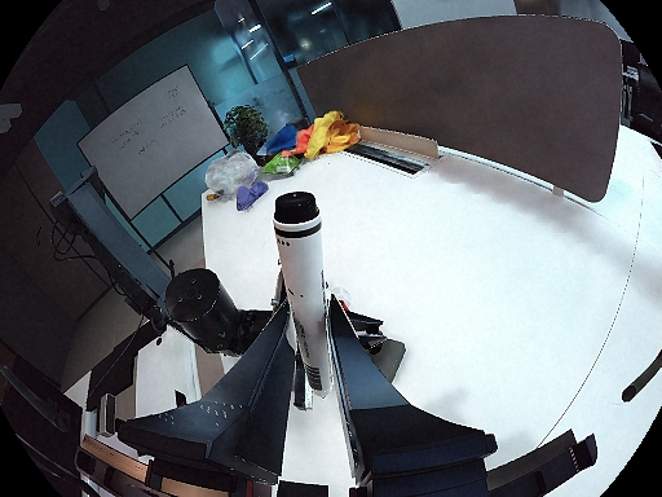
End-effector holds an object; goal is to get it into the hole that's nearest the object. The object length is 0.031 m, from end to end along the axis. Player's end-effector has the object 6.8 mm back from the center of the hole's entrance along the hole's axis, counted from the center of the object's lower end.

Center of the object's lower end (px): (378, 340)
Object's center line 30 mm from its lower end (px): (372, 329)
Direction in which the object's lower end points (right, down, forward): [0.35, 0.69, 0.63]
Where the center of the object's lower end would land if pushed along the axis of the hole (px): (379, 342)
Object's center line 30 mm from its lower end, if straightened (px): (373, 329)
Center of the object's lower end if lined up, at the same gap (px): (373, 345)
